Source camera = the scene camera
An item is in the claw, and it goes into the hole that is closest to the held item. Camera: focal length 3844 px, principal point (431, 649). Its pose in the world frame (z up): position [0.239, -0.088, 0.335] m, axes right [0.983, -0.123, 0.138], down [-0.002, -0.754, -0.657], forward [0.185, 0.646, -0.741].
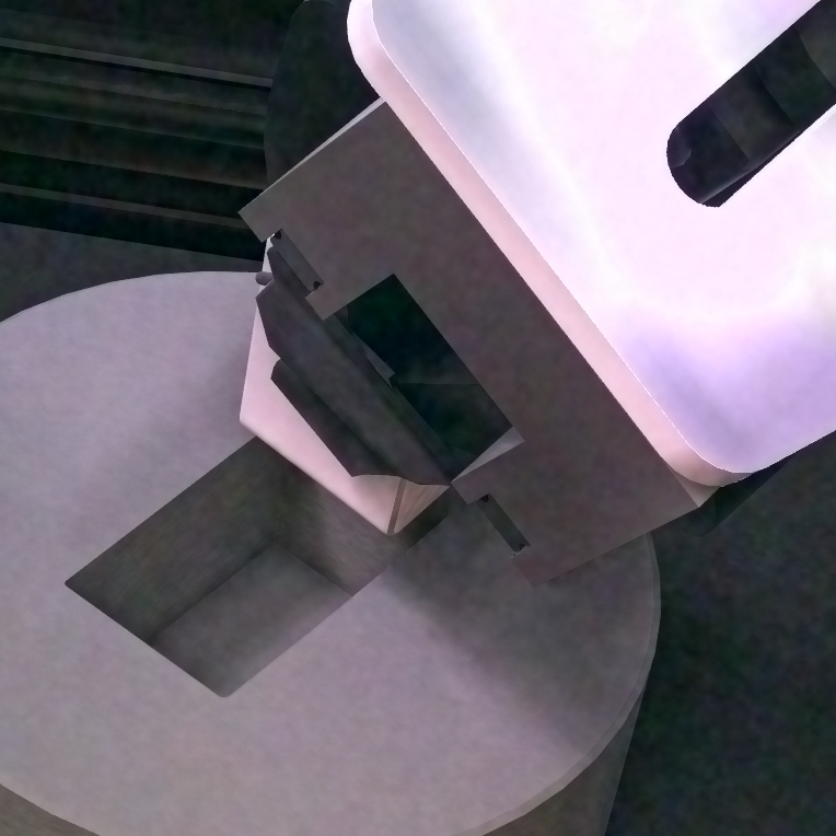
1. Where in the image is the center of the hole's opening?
(262, 547)

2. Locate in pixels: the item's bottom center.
(422, 391)

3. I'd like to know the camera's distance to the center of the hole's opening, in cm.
40.9 cm

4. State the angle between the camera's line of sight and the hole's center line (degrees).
43 degrees

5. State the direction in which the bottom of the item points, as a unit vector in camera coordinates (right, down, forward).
[-0.15, 0.56, 0.81]

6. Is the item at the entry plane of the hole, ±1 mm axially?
no

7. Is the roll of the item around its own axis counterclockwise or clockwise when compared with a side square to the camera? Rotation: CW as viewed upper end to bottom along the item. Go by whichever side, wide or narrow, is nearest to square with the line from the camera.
clockwise

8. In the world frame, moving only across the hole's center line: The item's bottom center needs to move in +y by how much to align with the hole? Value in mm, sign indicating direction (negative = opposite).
-9.1

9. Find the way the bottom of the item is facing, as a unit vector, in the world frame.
[0.00, 0.12, -0.99]

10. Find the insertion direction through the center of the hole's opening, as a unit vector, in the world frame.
[0.00, 0.00, -1.00]

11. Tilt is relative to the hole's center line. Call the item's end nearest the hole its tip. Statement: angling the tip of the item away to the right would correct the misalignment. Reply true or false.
true

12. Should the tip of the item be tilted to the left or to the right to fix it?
The tip should be tilted to the right.

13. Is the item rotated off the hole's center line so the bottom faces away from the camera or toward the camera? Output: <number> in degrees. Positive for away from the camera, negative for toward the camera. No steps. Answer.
7

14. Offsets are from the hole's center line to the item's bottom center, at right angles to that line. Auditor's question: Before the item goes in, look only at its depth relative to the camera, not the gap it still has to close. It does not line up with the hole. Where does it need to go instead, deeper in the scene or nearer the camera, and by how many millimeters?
Nearer the camera, 12.6 mm

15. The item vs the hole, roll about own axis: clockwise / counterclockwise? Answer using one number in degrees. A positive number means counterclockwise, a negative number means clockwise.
0

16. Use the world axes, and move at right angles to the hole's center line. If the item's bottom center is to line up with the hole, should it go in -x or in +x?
-x

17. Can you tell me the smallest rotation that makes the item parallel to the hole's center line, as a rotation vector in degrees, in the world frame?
[-7, 0, 0]
